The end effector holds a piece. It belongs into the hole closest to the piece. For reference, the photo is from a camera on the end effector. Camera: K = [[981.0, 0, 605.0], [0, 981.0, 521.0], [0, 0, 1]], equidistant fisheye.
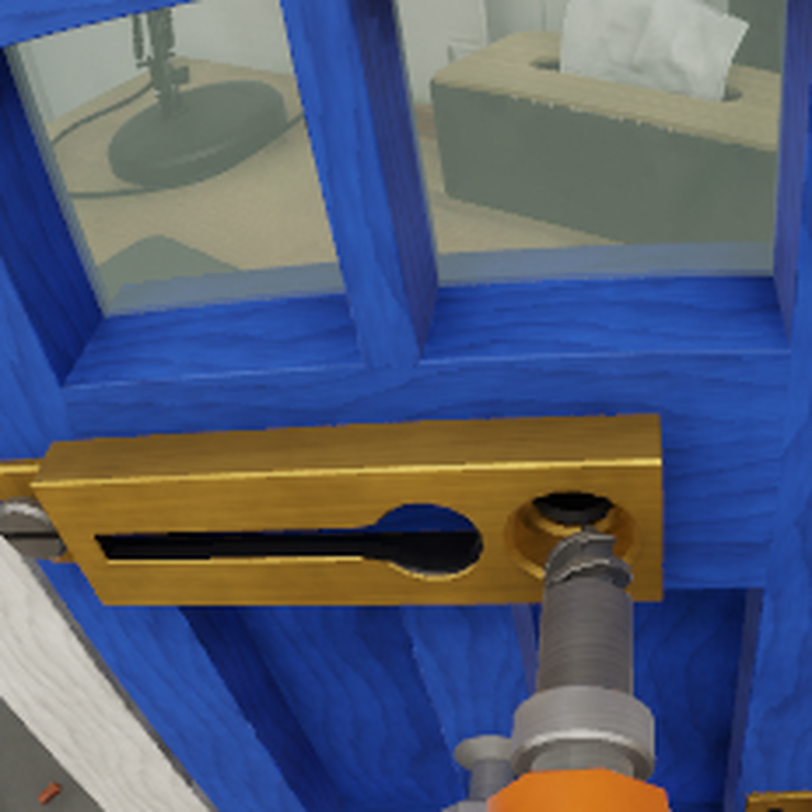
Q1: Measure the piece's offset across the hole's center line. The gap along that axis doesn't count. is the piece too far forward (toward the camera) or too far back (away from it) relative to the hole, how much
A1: too far forward, 2.5 mm

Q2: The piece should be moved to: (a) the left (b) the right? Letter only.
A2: a

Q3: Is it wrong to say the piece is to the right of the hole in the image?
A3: No

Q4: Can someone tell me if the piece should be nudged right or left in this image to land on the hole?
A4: It should be nudged left.
